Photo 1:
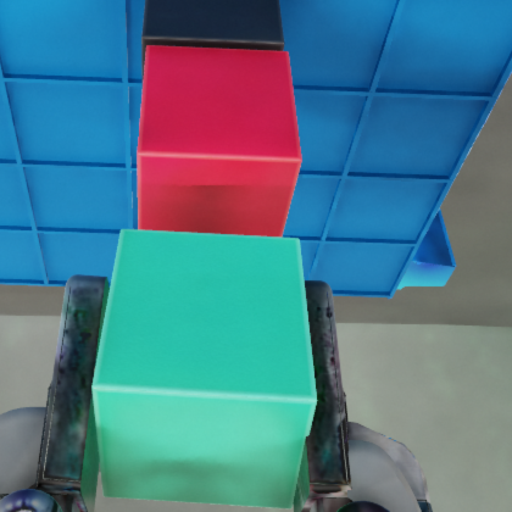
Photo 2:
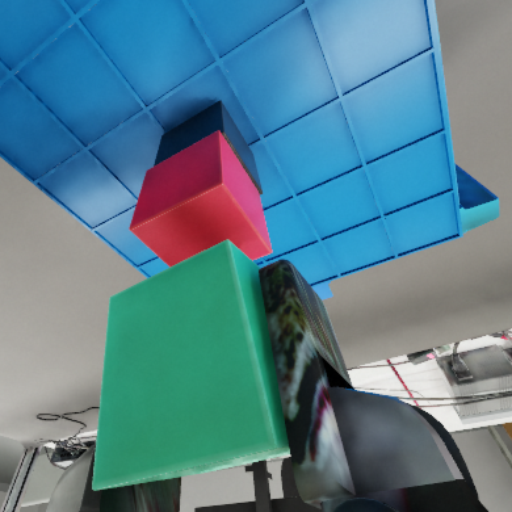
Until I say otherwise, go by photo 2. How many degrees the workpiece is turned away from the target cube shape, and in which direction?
2° counterclockwise

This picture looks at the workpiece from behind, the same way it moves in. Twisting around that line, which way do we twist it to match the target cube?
Clockwise.

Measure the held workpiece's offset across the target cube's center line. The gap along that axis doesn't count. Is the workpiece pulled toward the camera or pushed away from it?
pulled

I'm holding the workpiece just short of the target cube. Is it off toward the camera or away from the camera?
It's off toward the camera.

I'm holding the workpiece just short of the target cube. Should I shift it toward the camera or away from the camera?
I should shift it away from the camera.

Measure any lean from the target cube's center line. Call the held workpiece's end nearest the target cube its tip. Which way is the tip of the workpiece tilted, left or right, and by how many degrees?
Left, 8 degrees

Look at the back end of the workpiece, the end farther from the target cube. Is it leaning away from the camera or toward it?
Away

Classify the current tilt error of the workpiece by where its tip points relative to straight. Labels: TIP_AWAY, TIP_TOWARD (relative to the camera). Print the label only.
TIP_TOWARD

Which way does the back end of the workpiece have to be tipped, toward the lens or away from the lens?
Toward the lens
